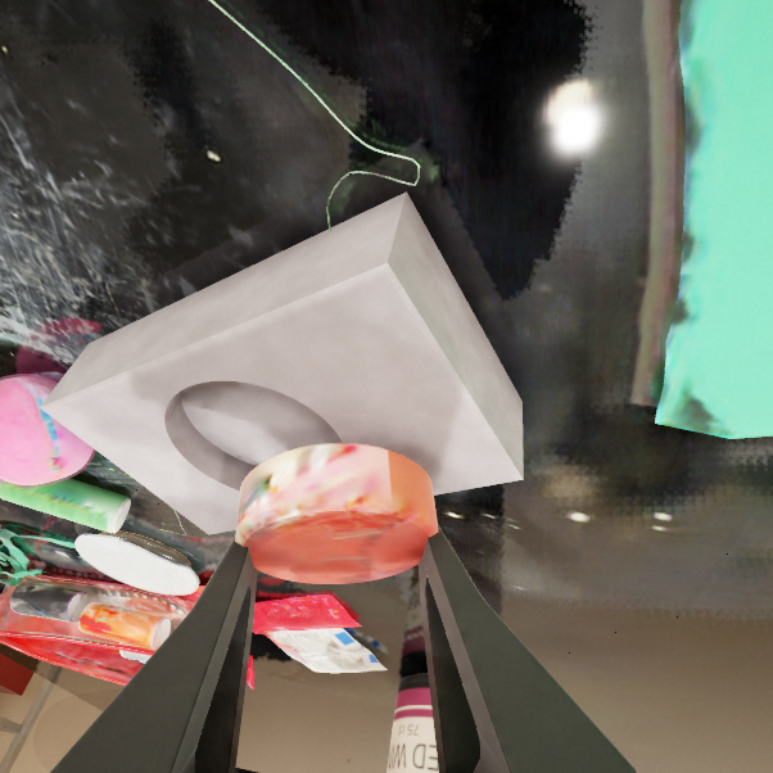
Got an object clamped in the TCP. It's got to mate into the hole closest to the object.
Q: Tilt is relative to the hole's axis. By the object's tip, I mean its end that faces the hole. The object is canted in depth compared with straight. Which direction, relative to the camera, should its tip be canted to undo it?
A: Away from the camera

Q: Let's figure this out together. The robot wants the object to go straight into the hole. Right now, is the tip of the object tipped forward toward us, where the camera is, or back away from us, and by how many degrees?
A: Forward toward us, 2 degrees.

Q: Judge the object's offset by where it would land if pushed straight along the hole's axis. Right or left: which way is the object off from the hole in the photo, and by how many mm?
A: Right, 25.5 mm

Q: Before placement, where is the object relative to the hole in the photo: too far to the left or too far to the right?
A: It's too far to the right.

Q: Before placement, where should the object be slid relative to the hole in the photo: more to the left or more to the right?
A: It should be slid more to the left.

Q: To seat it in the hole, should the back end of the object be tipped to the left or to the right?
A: left

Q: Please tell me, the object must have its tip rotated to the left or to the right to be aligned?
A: To the right.
